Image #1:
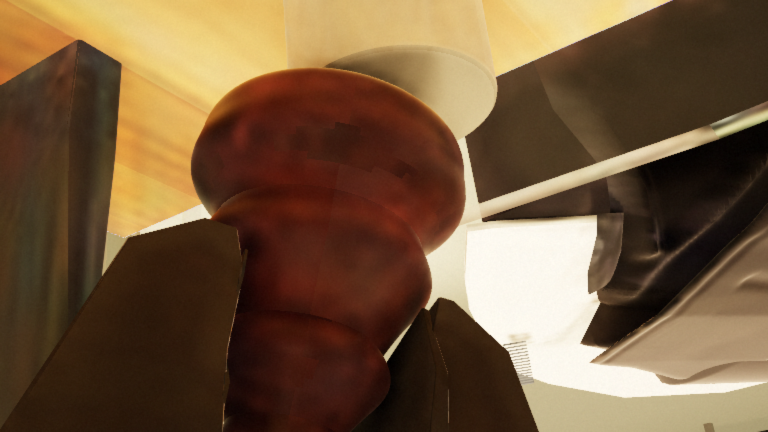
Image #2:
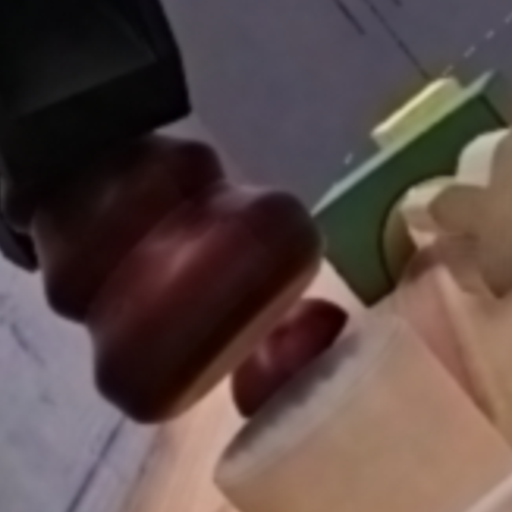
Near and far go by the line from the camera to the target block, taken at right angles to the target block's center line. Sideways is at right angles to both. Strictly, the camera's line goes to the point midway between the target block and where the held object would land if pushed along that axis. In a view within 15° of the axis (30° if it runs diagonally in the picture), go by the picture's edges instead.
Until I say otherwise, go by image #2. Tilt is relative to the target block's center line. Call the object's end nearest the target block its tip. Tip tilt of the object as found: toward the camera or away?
As found, the tip is tilted 13° toward the camera.

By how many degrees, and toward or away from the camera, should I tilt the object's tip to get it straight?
13 degrees, away from the camera.

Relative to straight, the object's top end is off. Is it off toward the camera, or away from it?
away

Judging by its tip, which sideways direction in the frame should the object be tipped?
Left

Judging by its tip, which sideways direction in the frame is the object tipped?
Right

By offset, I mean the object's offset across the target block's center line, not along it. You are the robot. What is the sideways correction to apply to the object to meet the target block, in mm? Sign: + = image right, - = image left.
+1 mm

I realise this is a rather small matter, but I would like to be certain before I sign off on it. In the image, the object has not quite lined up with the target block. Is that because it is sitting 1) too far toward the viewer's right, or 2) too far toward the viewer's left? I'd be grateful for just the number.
2

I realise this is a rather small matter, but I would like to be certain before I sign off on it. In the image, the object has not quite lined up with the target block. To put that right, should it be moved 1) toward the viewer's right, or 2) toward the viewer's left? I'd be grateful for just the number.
1

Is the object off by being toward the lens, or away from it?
Away from the lens, 10 mm.

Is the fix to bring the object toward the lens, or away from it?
Toward the lens, 10 mm.

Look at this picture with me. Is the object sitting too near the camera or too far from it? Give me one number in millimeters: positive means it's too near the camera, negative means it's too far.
-10 mm
